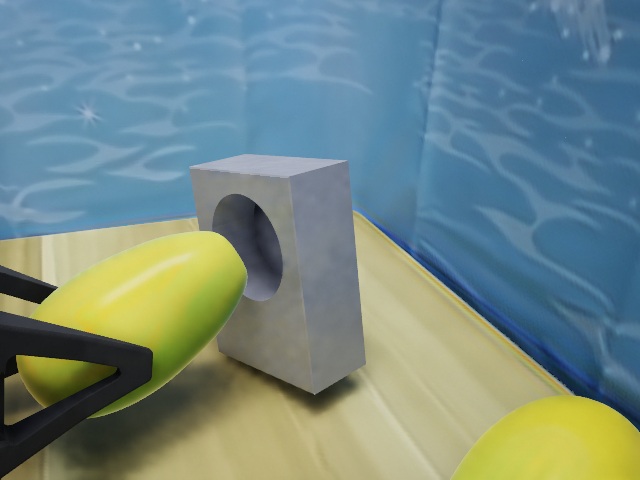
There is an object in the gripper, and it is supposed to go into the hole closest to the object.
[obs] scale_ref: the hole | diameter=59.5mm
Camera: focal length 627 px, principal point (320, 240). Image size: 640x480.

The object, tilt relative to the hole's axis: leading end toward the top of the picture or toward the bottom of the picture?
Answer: up

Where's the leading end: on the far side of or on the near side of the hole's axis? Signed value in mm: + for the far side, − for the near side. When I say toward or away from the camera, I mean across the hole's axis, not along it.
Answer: -2.4

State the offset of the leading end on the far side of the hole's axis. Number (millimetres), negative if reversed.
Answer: -2.4

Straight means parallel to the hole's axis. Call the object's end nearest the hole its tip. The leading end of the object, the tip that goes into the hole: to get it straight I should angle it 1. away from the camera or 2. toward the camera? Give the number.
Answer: 1

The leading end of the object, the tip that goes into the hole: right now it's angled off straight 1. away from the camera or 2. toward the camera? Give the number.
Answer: 2

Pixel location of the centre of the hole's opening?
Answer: (245, 248)

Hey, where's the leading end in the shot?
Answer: (233, 255)

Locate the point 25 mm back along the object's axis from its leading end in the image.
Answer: (192, 282)

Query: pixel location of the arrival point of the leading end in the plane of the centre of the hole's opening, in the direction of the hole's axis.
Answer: (248, 249)
